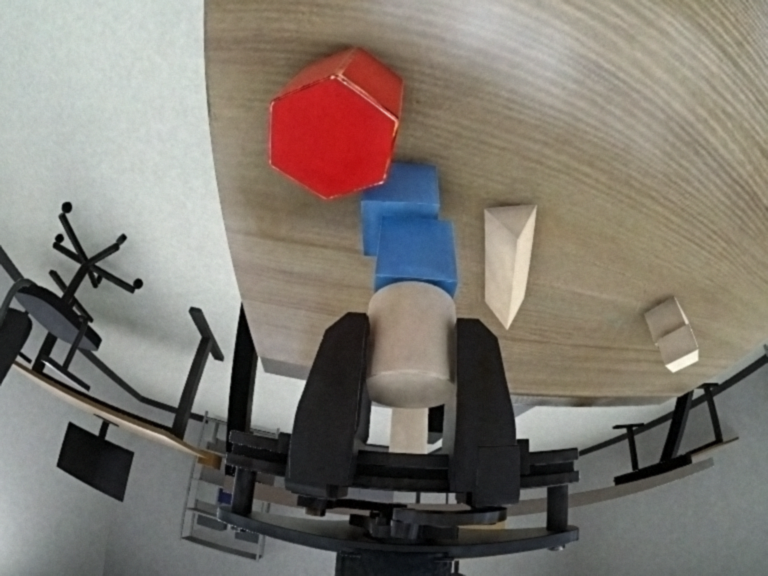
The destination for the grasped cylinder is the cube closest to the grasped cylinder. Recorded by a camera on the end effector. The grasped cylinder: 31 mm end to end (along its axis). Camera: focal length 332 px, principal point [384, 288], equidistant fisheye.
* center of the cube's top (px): [412, 304]
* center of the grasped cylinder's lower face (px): [412, 308]
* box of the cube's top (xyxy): [373, 274, 459, 328]
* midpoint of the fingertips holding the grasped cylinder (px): [411, 332]
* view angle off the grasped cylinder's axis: 53 degrees
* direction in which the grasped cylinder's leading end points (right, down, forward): [0.08, -0.77, 0.64]
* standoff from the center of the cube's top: 3 mm
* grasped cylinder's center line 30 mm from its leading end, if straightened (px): [408, 392]
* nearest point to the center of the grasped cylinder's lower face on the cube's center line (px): [412, 311]
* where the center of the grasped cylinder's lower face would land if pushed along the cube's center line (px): [412, 300]
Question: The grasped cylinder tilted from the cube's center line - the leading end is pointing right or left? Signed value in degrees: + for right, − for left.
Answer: 0
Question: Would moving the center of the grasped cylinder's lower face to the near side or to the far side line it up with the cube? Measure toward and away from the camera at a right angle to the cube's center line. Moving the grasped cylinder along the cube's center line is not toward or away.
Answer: far side
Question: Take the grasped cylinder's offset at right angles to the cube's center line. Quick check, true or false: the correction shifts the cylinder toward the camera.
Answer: False
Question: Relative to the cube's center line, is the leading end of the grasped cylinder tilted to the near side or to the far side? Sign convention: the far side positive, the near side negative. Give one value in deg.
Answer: 2
